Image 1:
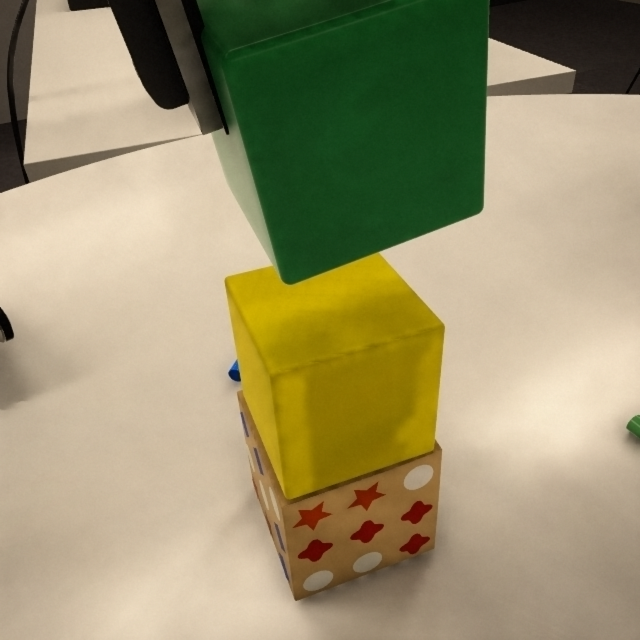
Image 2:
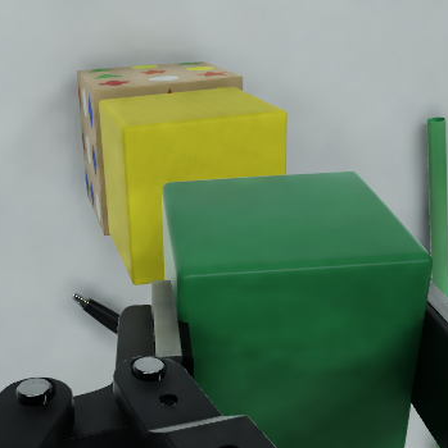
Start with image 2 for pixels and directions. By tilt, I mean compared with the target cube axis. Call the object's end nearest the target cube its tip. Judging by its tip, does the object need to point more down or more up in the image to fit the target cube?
down

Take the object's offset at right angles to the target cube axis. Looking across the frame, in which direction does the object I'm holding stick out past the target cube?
To the right.

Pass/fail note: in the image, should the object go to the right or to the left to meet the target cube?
To the left

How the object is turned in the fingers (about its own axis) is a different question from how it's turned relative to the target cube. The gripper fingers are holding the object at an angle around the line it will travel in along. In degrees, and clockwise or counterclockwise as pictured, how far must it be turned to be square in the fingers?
2 degrees, clockwise

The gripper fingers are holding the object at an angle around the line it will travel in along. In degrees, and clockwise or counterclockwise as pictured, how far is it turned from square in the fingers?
2 degrees, counterclockwise

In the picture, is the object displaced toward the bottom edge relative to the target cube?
Yes

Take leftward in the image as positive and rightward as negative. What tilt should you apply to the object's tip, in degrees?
8°
